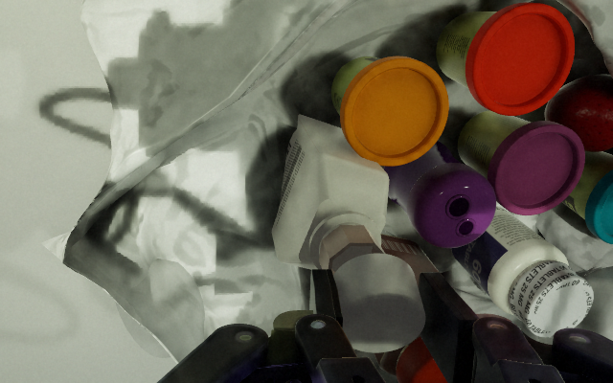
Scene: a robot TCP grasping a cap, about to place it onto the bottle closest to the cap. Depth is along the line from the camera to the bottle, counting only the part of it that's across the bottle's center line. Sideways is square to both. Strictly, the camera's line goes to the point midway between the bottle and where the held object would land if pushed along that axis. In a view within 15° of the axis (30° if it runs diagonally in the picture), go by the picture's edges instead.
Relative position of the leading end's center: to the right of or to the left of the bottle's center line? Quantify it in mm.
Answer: Right, 2.4 mm
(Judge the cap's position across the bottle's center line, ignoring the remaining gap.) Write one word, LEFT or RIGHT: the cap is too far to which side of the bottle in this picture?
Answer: RIGHT
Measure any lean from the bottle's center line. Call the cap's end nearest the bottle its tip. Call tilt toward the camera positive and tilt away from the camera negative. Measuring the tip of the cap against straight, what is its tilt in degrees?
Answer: +5.2°
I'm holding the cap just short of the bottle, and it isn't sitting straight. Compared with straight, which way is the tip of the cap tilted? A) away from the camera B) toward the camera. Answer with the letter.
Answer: B
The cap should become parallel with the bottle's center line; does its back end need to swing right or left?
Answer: Right
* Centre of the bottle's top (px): (357, 270)
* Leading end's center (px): (372, 285)
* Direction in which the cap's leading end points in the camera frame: [-0.02, -0.56, 0.83]
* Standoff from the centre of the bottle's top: 10.9 mm
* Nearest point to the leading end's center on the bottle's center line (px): (366, 287)
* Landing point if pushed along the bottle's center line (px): (364, 268)
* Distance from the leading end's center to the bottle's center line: 2.5 mm
